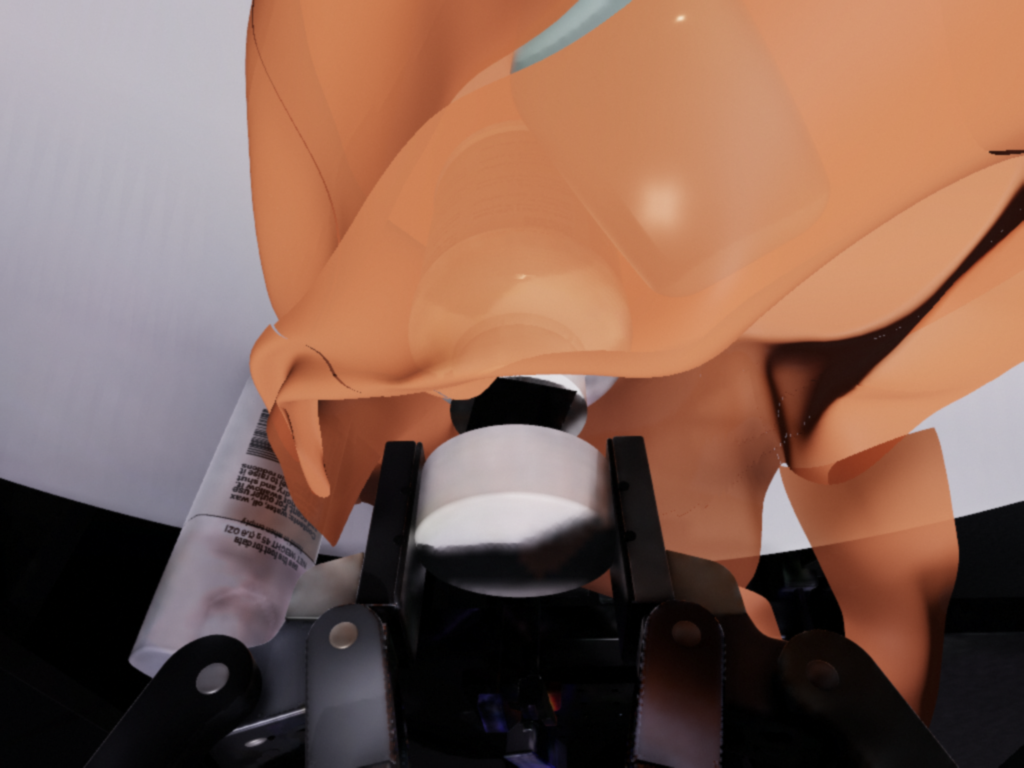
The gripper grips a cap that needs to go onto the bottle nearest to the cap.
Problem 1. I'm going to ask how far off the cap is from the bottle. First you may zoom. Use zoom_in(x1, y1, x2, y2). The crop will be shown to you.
zoom_in(370, 280, 680, 590)
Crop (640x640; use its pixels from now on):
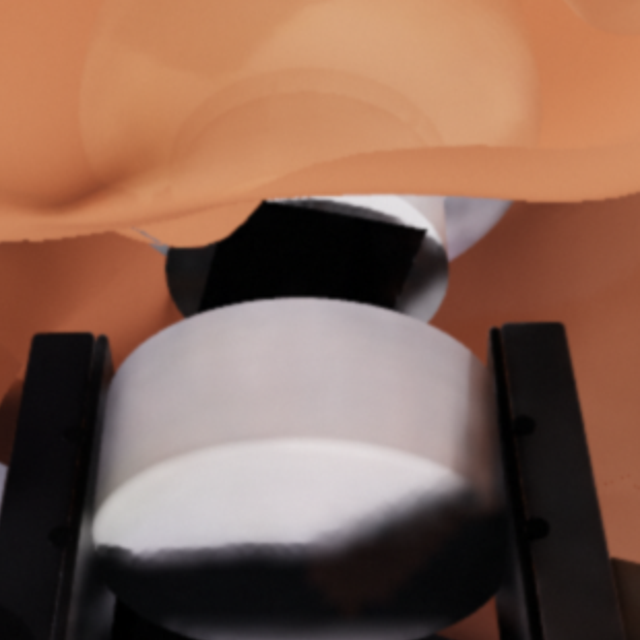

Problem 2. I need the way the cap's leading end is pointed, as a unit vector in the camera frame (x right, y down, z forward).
[0.02, -0.74, 0.67]

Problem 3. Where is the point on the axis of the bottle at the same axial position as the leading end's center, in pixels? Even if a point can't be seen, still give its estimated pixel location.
[304, 420]

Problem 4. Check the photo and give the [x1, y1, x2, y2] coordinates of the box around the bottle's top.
[166, 172, 449, 366]

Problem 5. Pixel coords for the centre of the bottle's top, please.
[306, 277]

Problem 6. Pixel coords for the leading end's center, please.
[303, 422]

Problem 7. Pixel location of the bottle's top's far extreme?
[305, 367]

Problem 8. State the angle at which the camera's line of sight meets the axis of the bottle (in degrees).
47

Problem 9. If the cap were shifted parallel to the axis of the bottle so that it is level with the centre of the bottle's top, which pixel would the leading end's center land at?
[306, 278]

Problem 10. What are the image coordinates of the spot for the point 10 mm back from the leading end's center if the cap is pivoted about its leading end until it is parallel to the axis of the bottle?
[301, 508]

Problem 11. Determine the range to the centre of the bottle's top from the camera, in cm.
15.3 cm

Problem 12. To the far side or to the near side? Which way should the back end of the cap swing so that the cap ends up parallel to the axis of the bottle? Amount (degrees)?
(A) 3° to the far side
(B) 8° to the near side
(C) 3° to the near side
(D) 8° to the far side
C

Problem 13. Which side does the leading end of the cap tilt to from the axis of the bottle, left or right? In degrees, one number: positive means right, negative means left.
0

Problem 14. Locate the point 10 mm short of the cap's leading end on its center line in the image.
[302, 511]

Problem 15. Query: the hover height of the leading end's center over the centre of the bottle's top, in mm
19.4

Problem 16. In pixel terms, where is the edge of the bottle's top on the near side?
[309, 172]
